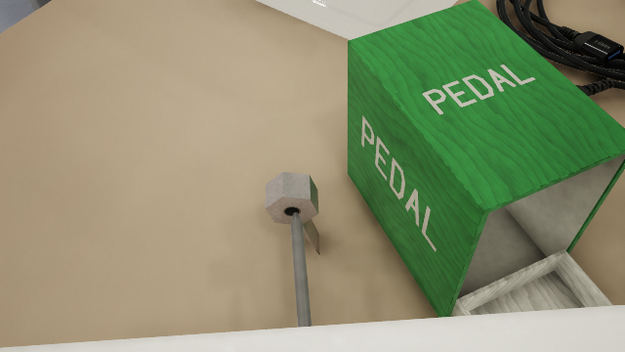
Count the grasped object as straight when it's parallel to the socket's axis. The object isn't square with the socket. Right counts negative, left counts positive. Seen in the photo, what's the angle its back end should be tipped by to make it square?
3°
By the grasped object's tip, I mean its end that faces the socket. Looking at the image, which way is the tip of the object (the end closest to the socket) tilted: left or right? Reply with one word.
left
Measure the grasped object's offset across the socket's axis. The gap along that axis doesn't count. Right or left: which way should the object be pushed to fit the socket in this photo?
It should be pushed to the left.
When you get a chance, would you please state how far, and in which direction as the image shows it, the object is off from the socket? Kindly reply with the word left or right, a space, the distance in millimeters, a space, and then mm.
right 1.7 mm
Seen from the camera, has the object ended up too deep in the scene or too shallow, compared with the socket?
Too shallow
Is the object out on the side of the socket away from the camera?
No
